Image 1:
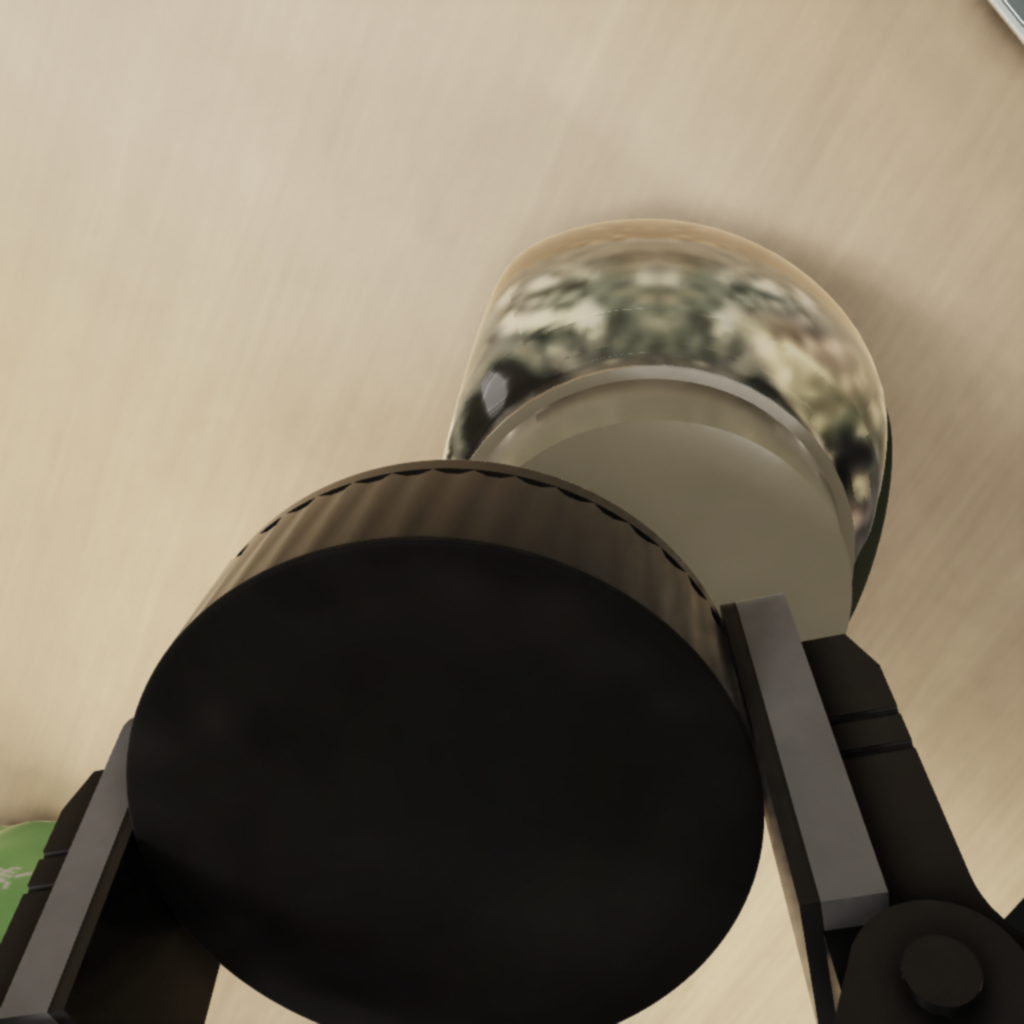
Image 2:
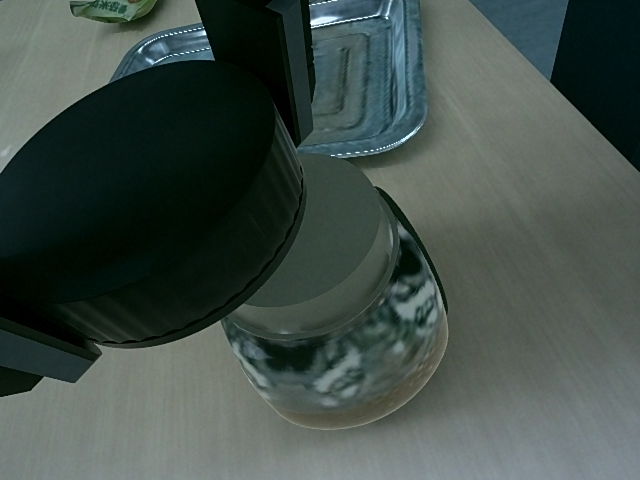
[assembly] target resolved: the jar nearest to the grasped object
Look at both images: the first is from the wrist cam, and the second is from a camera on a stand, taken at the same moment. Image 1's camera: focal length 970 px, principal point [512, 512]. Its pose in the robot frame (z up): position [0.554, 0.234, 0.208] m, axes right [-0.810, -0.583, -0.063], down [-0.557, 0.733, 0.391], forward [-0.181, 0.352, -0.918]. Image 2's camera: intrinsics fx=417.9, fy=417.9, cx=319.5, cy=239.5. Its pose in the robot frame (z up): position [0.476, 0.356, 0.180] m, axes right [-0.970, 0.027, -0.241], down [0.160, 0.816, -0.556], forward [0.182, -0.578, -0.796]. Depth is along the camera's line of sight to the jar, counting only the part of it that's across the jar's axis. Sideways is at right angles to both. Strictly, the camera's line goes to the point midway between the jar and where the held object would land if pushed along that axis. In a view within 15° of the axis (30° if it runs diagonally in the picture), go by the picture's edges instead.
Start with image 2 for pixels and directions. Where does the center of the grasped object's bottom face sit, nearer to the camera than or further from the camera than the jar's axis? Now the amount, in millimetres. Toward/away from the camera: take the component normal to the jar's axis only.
nearer, 2.8 mm
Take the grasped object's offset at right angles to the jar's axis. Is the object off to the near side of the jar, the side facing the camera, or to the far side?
near
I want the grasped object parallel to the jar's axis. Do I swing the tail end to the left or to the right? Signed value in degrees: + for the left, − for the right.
-0.1
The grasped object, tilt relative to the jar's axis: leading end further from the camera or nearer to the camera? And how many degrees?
nearer, 0.2°
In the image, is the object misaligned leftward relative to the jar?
Yes
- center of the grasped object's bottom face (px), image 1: [463, 715]
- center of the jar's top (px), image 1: [649, 609]
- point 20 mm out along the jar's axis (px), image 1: [660, 690]
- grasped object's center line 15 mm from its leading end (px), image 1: [447, 800]
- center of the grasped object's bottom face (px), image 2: [175, 216]
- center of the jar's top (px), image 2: [286, 221]
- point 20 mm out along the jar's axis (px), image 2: [262, 174]
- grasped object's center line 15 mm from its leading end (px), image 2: [137, 172]
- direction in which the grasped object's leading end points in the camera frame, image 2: [0.24, 0.56, 0.79]
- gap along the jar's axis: 25.6 mm
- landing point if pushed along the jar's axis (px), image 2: [222, 271]
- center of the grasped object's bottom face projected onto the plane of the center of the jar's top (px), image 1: [483, 608]
